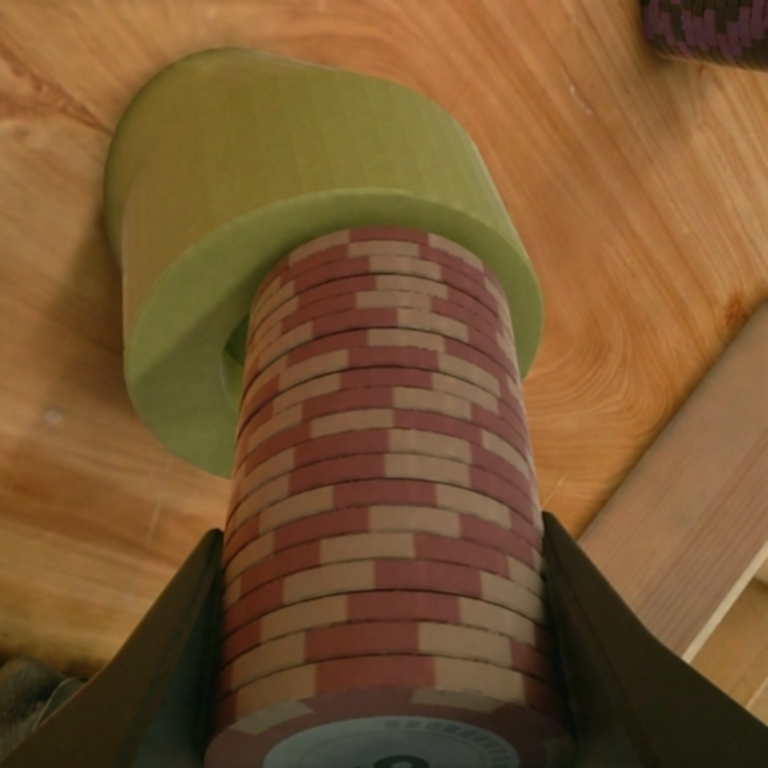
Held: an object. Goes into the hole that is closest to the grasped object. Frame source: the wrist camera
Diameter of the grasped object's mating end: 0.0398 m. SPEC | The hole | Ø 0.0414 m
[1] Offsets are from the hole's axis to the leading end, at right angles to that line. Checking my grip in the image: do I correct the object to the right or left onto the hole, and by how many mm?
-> Left, 7.3 mm
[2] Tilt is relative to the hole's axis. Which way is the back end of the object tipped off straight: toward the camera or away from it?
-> The back end is tipped toward the camera.
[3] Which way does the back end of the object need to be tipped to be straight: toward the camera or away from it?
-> The back end needs to be tipped away from the camera.
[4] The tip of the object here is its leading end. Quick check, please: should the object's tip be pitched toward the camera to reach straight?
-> Yes
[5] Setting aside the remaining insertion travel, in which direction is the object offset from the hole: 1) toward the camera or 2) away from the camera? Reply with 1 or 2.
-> 1
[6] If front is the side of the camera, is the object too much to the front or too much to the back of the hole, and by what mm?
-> Too much to the front, 13.5 mm.
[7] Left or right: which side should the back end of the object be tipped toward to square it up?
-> Right
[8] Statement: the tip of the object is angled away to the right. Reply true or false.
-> true
